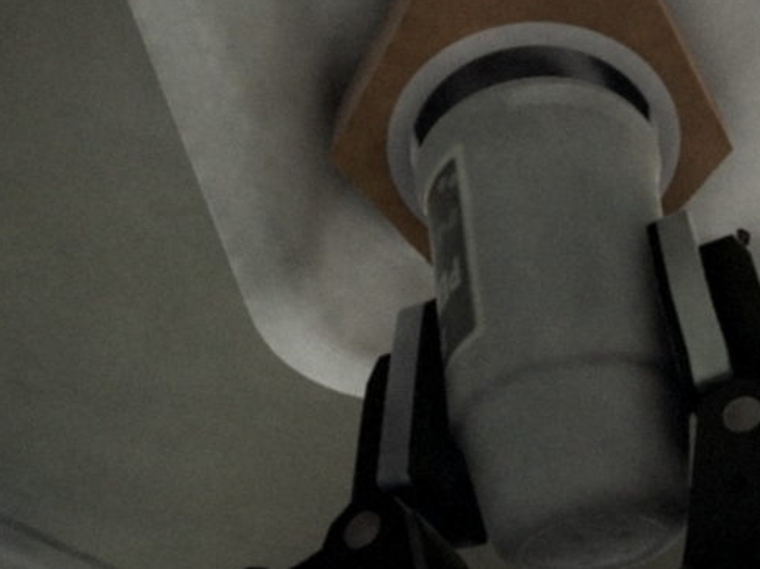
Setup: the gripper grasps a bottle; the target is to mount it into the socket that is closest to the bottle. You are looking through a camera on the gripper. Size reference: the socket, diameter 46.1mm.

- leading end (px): x=538, y=172
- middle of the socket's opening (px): x=536, y=156
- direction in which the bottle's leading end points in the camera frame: [-0.14, -0.79, 0.59]
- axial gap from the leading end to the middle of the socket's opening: 0.0037 m
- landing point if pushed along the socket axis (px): x=537, y=160
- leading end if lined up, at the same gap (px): x=537, y=168

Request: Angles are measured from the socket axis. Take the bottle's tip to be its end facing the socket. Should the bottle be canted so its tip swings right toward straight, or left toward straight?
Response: Right

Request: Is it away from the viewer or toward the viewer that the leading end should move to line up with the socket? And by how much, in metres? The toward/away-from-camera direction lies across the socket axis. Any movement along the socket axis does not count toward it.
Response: 0.0011 m toward

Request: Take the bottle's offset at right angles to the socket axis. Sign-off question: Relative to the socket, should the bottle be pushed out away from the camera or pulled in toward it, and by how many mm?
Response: In toward the camera, 1.1 mm

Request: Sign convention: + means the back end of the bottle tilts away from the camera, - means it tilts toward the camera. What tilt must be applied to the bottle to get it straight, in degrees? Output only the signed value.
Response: -6.9

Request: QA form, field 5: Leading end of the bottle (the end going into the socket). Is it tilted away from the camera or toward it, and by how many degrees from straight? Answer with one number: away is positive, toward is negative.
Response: -6.9°
